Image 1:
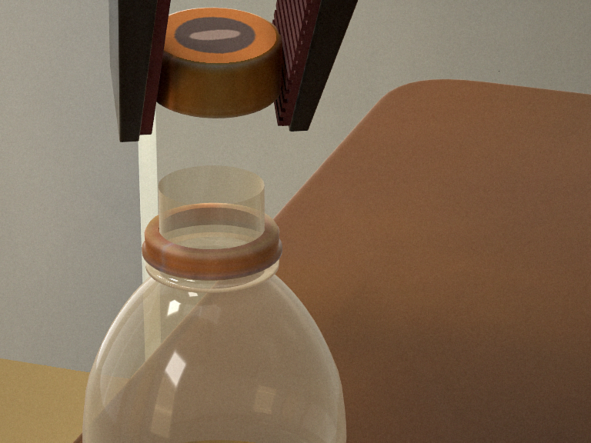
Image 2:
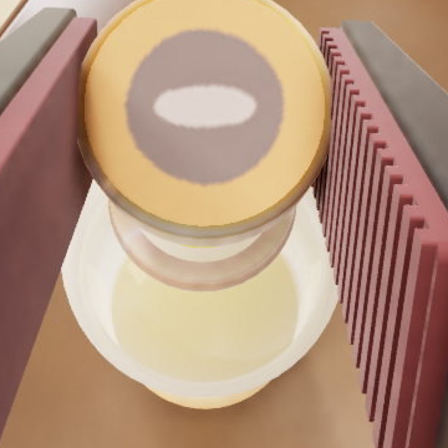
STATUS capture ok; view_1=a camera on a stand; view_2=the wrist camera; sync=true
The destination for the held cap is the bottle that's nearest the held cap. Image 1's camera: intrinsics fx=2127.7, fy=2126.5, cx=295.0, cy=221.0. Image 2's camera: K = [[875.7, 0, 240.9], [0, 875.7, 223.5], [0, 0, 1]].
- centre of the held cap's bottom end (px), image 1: (213, 86)
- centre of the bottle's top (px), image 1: (212, 227)
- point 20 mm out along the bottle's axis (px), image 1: (211, 152)
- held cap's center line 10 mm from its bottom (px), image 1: (214, 48)
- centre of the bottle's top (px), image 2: (202, 190)
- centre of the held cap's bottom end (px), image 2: (205, 128)
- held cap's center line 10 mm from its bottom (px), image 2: (205, 112)
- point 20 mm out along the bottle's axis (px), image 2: (202, 155)
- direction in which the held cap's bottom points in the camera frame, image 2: [-0.04, 0.09, 1.00]
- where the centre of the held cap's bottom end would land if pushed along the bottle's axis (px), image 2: (205, 200)
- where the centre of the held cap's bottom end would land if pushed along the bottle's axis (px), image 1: (215, 230)
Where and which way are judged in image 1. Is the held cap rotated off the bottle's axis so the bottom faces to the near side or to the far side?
far side
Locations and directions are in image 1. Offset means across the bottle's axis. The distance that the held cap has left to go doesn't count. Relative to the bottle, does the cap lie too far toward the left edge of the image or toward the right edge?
It lies too far toward the right edge.
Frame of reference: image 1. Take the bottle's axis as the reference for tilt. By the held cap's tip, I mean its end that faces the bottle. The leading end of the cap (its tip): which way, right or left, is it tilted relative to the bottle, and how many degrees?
Left, 1.6°
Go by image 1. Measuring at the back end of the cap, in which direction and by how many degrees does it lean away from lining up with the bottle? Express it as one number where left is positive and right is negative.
-1.6°
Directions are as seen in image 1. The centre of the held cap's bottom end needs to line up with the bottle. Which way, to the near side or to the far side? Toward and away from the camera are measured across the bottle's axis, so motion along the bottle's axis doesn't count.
far side
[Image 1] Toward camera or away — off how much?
2 mm toward the camera.
